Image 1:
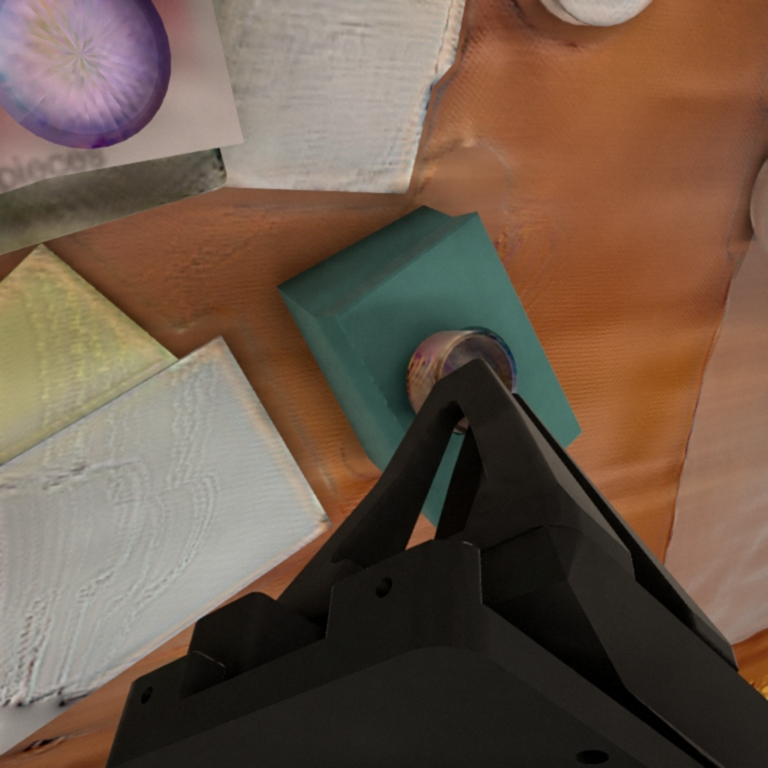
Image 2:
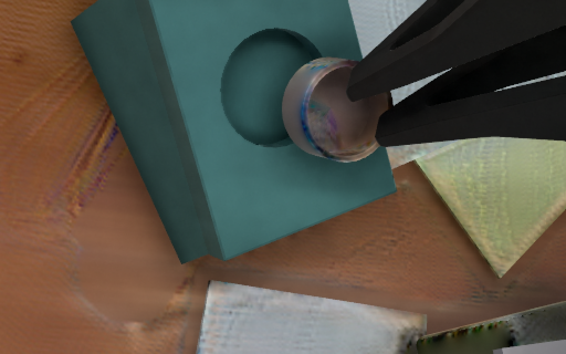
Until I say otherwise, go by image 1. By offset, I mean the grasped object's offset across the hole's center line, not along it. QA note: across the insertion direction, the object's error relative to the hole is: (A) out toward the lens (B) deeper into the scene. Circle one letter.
A
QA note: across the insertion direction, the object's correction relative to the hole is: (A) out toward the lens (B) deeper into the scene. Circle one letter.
B
